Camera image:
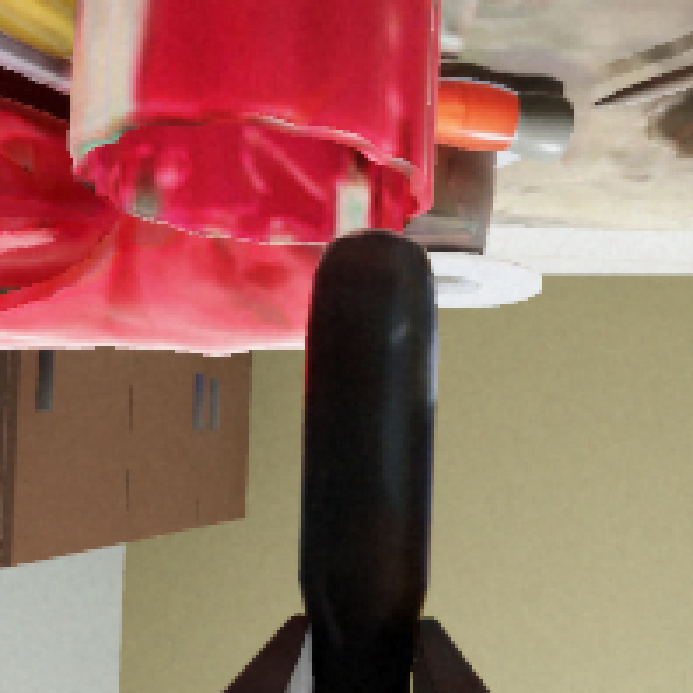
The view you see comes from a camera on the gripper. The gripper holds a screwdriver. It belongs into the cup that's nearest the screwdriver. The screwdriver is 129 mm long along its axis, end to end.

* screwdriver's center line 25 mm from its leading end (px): (370, 396)
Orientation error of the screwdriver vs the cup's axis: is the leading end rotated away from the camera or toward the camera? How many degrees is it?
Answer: 0.6° away
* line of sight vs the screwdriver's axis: 72.6°
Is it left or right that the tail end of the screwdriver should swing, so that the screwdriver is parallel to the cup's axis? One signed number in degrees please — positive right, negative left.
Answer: -0.5
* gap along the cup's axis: 0.3 cm
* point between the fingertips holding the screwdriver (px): (363, 647)
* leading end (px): (375, 236)
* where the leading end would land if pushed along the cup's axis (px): (376, 218)
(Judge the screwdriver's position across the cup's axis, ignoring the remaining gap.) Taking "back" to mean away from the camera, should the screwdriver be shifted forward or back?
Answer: forward
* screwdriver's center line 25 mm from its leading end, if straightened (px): (369, 396)
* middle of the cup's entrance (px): (258, 194)
